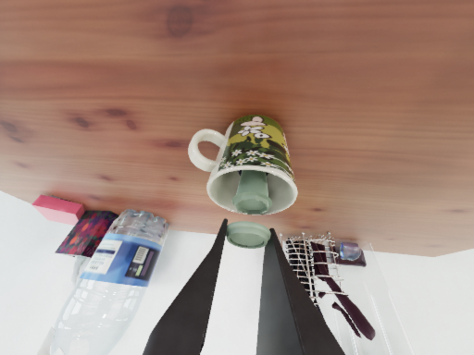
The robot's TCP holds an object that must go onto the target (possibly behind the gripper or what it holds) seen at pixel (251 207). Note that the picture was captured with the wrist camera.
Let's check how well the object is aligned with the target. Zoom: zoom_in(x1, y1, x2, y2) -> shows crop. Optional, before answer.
zoom_in(200, 170, 300, 270)
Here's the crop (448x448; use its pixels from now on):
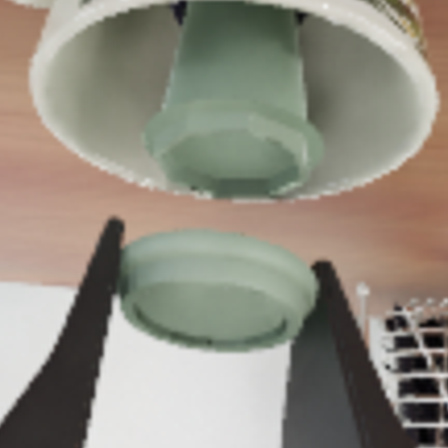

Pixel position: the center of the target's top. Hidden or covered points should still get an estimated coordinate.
(230, 167)

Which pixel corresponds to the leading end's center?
(212, 278)

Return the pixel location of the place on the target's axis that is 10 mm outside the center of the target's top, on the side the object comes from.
(227, 216)

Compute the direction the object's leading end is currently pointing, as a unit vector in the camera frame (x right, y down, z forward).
[0.11, -0.73, 0.68]

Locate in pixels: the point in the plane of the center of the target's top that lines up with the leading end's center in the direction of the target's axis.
(220, 167)

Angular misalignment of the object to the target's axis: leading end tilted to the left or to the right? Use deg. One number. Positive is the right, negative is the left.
0

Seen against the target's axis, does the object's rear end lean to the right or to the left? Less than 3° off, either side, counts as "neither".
neither

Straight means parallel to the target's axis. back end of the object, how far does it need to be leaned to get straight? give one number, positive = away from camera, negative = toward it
+6°

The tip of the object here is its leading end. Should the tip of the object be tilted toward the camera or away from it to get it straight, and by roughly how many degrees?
Toward the camera, 6°
